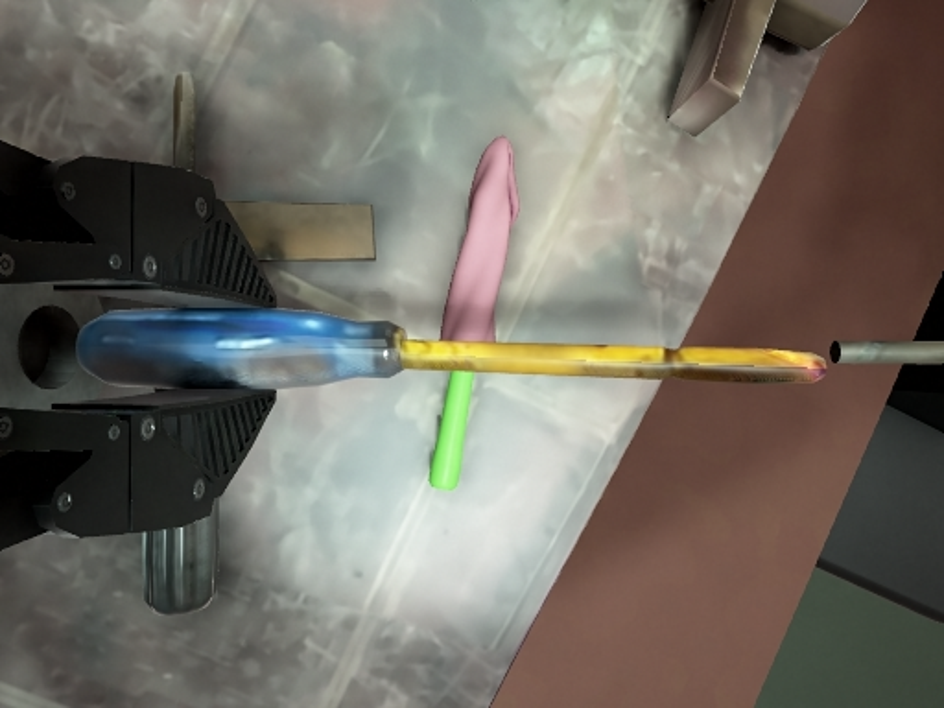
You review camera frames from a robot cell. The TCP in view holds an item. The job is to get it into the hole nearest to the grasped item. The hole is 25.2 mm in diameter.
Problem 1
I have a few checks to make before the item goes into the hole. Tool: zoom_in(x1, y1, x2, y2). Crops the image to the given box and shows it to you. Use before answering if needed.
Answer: zoom_in(0, 110, 410, 520)
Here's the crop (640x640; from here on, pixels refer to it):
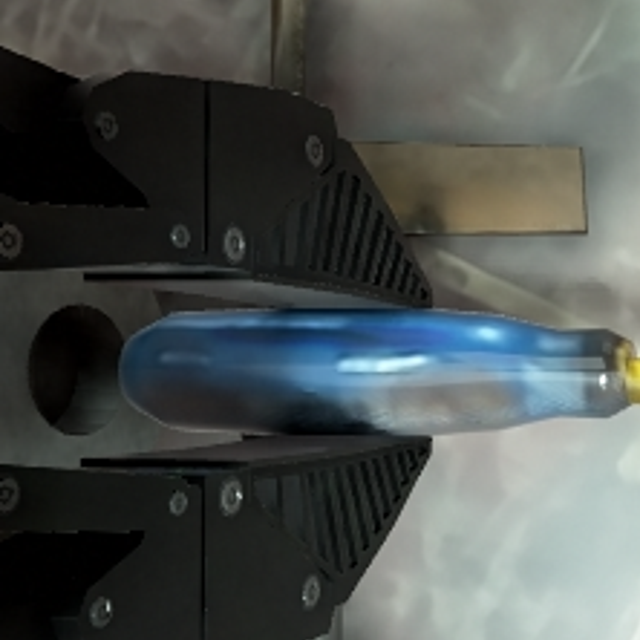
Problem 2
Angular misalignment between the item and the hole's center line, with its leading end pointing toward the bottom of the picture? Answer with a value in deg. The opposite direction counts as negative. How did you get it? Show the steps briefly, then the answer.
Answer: Leading end at (139, 370)
50 mm back along its center line: (387, 374)
If it were straight, that would be at (382, 373)
The difference has a component of 0.9 px toward the bottom of the picture
At about 5.26 px/mm, that's 0.9 / 5.26 = 0.2 mm
Its rear end leans asin(0.2 / 50) = 0° that way
=> 0
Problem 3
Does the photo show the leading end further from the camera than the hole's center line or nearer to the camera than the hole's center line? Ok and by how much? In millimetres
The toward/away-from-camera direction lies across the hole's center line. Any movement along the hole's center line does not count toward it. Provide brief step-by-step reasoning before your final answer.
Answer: Leading end at (139, 370), hole at (81, 370)
Gap along the axis ≈ 8.8 mm
Pushed straight in, it lands at (98, 370)
Its miss has a component of 16.9 px further from the camera
Scale that way ≈ 3.9 px/mm
Offset = 16.9 / 3.9 = 4.3 mm
=> 4.3 mm further
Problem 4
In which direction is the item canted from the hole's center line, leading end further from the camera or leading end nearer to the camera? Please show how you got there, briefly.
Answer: Leading end at (139, 370)
50 mm back along its center line: (387, 374)
If it were straight, that would be at (382, 373)
The difference has a component of 5.2 px further from the camera
At about 2.46 px/mm, that's 5.2 / 2.46 = 2.1 mm
Its rear end leans asin(2.1 / 50) = 2° that way, so its leading end points nearer to the camera
=> Nearer
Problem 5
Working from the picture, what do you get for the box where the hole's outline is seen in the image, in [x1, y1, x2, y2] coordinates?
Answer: [27, 303, 129, 436]
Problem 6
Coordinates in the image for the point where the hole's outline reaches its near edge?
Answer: (27, 369)
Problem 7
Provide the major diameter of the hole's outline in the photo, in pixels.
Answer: 133
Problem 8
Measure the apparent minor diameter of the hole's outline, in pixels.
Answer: 101
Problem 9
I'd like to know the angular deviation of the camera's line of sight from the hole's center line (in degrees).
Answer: 50
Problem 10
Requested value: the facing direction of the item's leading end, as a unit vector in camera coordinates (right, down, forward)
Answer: [-1.00, -0.02, 0.08]
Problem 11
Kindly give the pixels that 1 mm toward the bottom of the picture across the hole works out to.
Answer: 5.2
